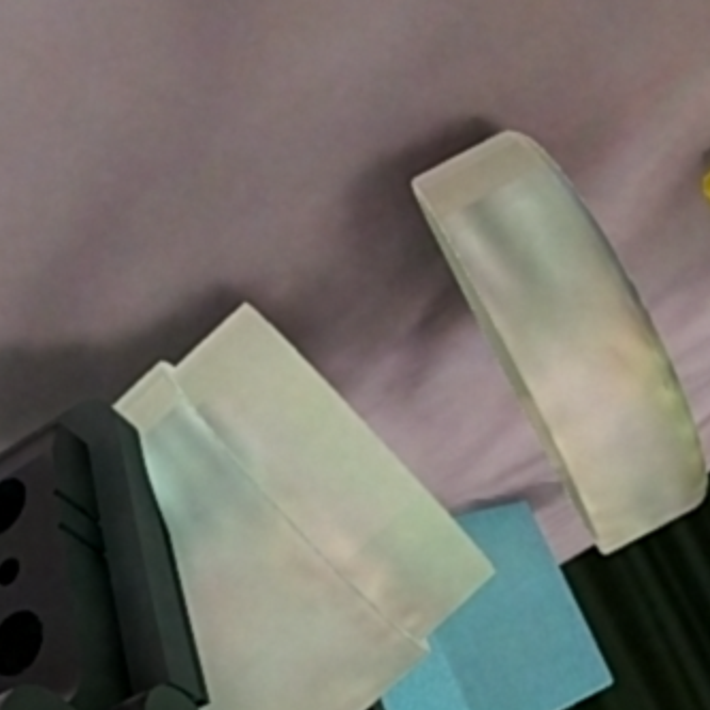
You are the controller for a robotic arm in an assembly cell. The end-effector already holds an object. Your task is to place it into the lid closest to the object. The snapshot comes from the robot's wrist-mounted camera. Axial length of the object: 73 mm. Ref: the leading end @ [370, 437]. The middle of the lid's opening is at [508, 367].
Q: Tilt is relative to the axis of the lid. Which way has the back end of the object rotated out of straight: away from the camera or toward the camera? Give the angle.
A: Toward the camera, 9°

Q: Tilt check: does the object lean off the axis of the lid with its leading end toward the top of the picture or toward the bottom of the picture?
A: Up
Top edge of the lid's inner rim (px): [416, 194]
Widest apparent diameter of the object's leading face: 367 px
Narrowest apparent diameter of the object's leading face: 12 px
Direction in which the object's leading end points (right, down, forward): [0.73, -0.68, 0.03]
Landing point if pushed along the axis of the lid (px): [506, 367]
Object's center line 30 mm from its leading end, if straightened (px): [169, 538]
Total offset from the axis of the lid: 5.8 mm
